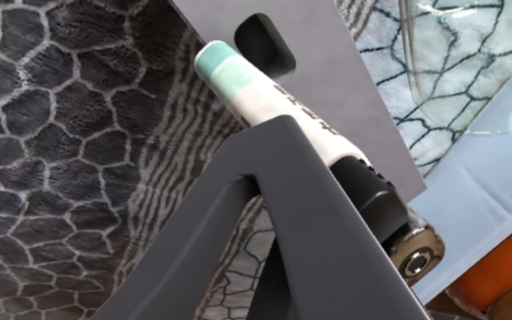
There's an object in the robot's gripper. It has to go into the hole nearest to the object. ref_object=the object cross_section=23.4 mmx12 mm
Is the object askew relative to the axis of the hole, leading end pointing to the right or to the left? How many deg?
Left, 4°
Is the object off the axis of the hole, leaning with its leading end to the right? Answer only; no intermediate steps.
No
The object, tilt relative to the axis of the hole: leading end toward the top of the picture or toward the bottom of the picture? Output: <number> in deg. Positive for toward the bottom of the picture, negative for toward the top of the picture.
-1
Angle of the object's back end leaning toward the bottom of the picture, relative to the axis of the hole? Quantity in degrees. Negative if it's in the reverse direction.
1
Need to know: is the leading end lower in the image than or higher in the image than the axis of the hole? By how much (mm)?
Lower, 5.4 mm
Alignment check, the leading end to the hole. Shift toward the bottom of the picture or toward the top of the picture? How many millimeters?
Up, 5.4 mm
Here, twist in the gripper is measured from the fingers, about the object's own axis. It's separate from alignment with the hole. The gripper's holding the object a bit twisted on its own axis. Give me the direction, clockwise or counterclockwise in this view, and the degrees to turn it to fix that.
Clockwise, 3°
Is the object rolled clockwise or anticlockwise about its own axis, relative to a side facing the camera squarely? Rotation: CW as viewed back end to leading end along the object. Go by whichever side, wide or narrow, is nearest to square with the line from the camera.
Clockwise
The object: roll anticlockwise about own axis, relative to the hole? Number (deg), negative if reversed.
3
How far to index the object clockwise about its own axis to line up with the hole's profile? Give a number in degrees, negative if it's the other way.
3
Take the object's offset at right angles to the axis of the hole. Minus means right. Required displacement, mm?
-13.6 mm
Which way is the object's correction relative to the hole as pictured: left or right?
Right
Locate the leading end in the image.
[226, 75]
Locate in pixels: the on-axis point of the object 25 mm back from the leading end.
[258, 107]
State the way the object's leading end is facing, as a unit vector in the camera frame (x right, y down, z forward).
[-0.37, -0.52, 0.77]
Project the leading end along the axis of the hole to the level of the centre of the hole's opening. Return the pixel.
[224, 73]
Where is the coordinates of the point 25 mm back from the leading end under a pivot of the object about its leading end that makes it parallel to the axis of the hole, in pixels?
[253, 106]
